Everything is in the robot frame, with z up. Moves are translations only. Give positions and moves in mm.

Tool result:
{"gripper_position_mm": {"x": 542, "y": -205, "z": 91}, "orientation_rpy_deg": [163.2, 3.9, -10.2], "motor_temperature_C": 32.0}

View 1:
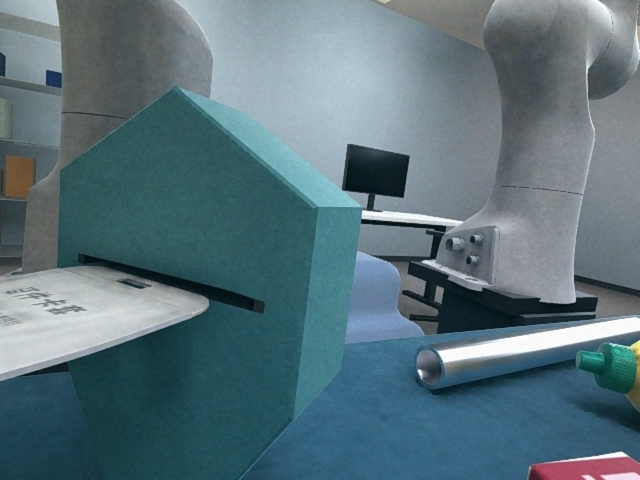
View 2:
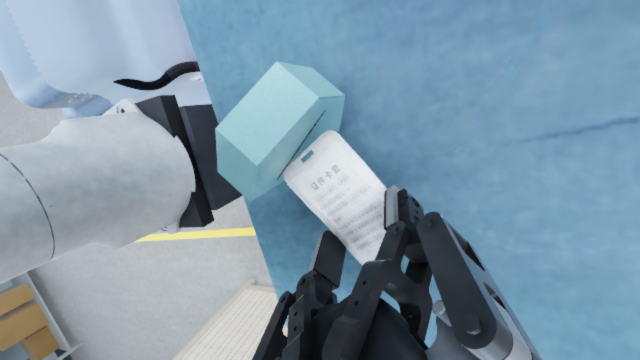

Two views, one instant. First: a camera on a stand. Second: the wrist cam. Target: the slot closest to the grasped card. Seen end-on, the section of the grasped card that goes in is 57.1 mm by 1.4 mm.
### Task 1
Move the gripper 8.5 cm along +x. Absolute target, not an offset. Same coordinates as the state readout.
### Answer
{"x": 627, "y": -205, "z": 91}
